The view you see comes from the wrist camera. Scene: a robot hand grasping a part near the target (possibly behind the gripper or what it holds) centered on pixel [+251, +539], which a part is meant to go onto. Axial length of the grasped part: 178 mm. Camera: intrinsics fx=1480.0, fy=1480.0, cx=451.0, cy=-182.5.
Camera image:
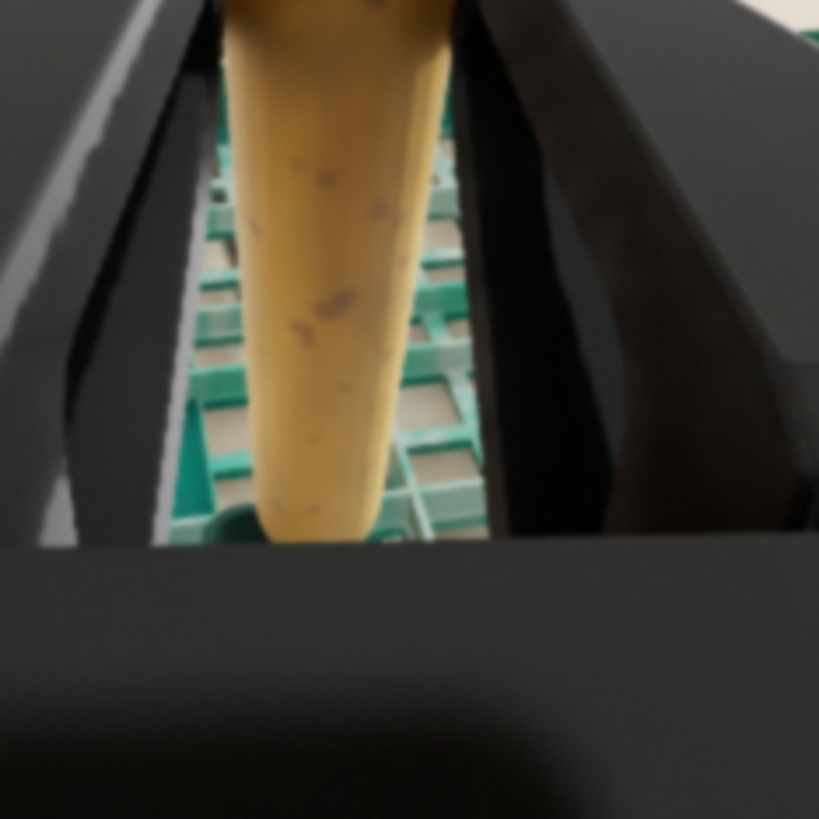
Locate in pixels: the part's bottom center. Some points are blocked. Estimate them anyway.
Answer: (318, 494)
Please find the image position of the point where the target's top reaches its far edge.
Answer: (253, 502)
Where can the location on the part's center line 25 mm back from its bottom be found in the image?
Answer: (320, 443)
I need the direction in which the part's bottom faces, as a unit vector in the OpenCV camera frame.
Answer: [-0.08, 0.64, 0.76]
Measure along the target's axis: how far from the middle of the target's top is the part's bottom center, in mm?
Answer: 9.6 mm
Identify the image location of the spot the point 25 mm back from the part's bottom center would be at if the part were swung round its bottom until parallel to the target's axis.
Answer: (325, 357)
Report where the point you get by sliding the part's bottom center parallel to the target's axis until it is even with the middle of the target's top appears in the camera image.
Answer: (316, 544)
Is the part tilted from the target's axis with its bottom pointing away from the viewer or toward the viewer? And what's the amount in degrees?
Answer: 33° away
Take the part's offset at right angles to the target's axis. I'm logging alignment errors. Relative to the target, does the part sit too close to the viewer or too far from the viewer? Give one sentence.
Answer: It sits too close to the viewer.
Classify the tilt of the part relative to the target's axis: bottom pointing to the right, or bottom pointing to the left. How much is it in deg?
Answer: 1° right
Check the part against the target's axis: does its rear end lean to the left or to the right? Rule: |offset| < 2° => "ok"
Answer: ok
